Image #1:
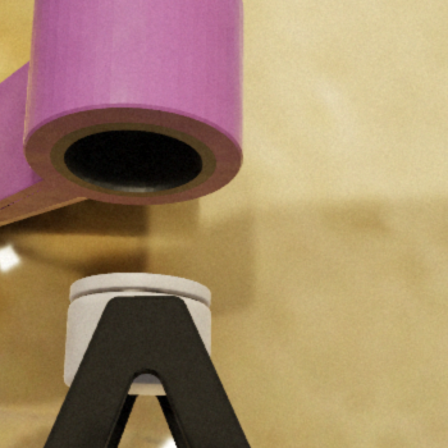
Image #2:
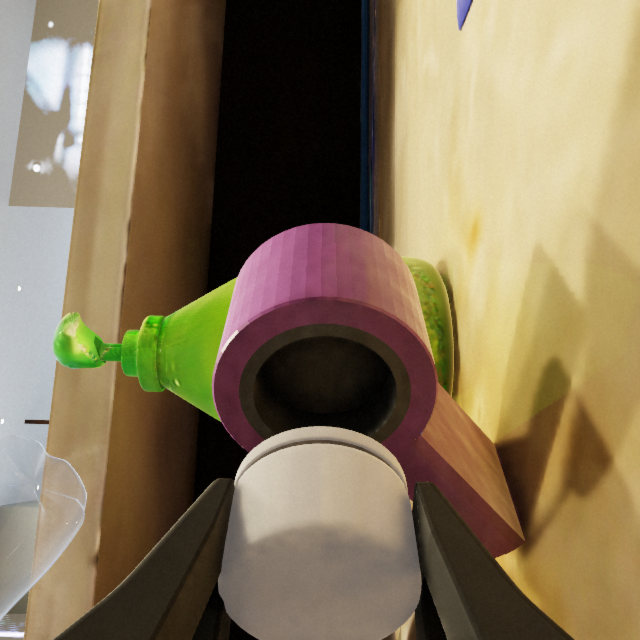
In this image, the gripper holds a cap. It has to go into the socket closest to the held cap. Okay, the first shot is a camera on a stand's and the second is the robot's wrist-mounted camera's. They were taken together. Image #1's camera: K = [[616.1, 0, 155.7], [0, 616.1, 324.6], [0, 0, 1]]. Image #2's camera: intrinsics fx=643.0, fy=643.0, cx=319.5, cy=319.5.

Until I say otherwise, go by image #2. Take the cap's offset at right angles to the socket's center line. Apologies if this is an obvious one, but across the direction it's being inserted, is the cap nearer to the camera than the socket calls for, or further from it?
nearer

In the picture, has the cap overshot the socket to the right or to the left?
It has overshot to the left.

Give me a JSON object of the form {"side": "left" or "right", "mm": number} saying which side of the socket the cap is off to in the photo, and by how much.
{"side": "left", "mm": 0.8}
